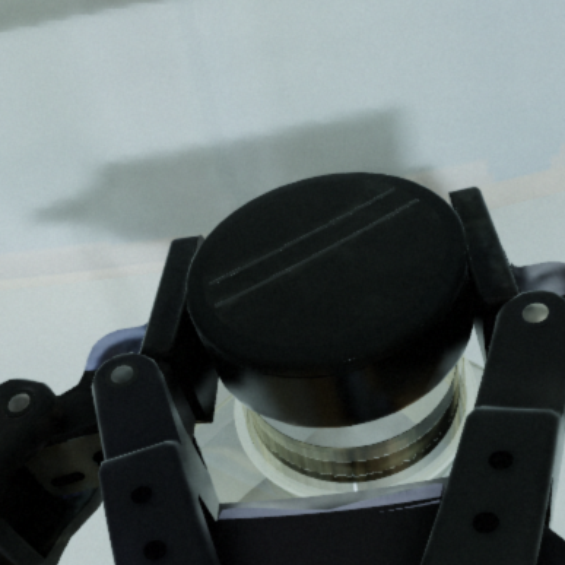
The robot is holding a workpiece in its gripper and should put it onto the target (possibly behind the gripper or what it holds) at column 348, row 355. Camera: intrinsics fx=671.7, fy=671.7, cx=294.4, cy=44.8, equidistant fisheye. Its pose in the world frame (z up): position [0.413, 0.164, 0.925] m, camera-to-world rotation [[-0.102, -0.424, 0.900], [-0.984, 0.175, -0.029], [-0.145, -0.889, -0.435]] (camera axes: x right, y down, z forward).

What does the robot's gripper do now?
Tilt the workpiece's tail end 4.2 degrees to the right and 3.1 degrees nearer to the camera, pivoting on its bottom. Move the workpiece 2.5 mm nearer to the camera. Then guide it straight on.
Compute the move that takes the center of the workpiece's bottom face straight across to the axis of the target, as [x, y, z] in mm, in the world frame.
[-2.5, -0.3, 0.0]
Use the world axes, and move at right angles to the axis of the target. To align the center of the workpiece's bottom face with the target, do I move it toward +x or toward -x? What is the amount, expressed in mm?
-x, 2.5 mm
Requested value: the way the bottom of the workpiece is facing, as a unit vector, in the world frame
[-0.06, -0.07, -1.00]
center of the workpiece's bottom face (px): (340, 320)
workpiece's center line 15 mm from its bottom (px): (326, 269)
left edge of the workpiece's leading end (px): (212, 344)
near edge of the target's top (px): (363, 452)
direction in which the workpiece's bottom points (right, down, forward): [0.22, 0.90, 0.38]
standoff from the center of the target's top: 9.2 mm
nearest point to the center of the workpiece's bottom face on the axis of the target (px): (343, 329)
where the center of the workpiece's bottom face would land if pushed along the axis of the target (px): (345, 347)
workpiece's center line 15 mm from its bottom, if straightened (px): (332, 271)
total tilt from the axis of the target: 5.2 degrees
